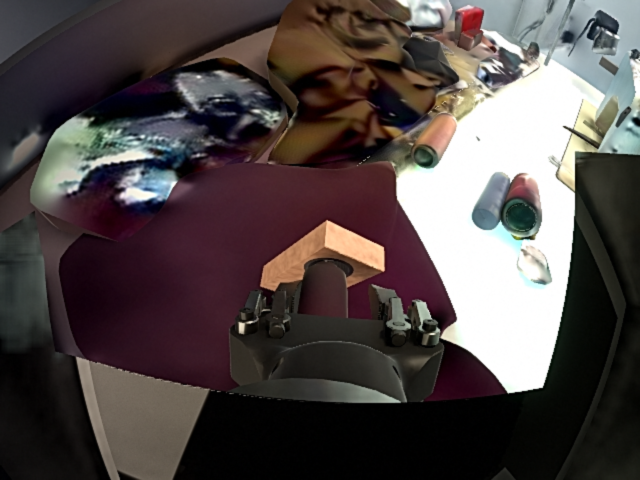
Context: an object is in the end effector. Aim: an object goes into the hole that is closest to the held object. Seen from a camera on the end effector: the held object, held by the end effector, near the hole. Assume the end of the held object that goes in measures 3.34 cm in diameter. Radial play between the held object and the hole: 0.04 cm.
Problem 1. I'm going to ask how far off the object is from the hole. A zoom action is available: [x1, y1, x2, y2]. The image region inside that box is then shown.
[250, 210, 370, 330]
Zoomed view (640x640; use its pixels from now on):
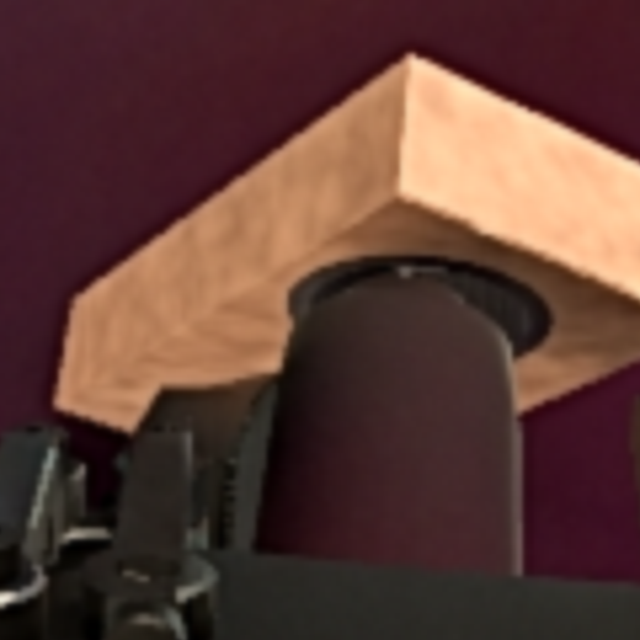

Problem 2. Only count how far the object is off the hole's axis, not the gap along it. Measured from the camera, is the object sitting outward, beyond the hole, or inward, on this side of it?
Inward

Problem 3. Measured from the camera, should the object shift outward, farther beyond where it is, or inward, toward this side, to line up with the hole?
Outward

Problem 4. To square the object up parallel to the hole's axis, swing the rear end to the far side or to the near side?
Far side
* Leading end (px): (403, 309)
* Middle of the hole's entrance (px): (419, 317)
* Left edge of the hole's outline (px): (308, 307)
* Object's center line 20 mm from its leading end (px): (394, 422)
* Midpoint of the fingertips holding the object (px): (460, 404)
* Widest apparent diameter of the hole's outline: 221 px
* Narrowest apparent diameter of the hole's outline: 96 px
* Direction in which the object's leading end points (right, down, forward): [0.08, -0.72, 0.69]
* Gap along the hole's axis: 6.6 mm
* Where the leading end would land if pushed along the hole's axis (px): (407, 269)
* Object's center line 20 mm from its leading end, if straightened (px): (392, 438)
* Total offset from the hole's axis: 16.1 mm
